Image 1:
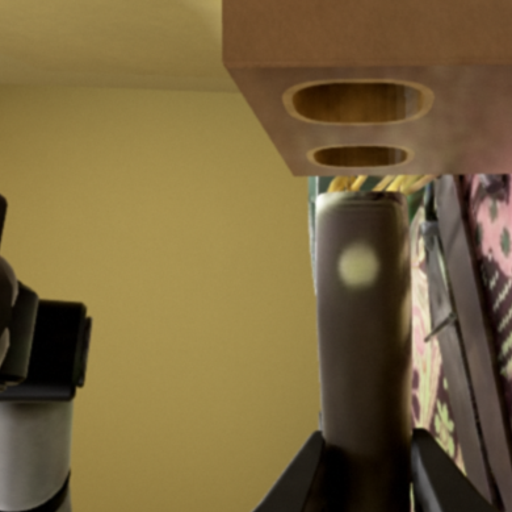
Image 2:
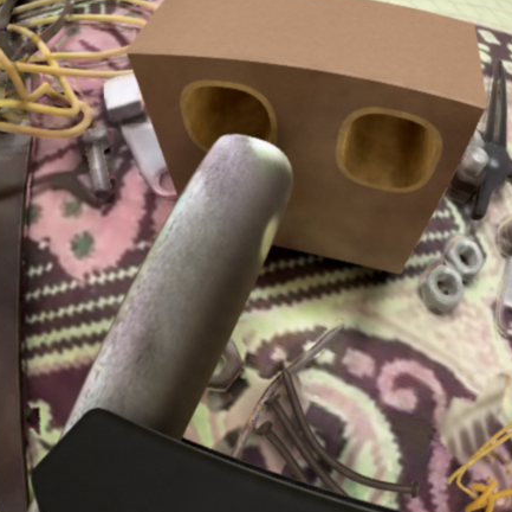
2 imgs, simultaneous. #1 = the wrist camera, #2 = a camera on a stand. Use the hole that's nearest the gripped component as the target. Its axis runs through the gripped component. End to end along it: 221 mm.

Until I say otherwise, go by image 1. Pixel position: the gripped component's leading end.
(361, 192)
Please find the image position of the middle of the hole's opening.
(360, 157)
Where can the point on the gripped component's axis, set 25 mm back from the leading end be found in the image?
(364, 315)
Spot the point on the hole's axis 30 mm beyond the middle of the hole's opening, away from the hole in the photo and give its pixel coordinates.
(362, 295)
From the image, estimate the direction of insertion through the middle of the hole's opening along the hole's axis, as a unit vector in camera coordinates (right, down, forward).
[-0.01, -1.00, 0.04]
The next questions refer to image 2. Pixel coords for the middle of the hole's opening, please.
(228, 124)
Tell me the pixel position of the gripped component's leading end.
(255, 165)
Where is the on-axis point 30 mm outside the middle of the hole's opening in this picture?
(177, 252)
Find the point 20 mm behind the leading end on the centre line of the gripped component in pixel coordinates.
(210, 255)
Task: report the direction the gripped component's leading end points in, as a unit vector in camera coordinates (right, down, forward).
[0.40, -0.87, 0.31]
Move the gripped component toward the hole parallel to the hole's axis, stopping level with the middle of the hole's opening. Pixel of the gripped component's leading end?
(267, 130)
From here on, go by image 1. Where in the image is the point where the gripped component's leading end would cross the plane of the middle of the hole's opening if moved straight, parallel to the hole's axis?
(360, 147)
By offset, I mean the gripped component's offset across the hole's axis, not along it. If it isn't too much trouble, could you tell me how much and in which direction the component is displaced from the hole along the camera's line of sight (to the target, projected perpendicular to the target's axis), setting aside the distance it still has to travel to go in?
8.1 mm toward the camera
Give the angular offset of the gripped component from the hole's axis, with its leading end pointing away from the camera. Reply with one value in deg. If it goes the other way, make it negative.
-7
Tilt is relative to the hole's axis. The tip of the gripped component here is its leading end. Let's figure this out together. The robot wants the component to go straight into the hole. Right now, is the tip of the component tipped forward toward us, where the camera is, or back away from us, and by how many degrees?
Forward toward us, 7 degrees.
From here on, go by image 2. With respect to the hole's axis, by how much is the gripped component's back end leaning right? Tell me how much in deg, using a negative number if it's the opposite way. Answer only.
-6
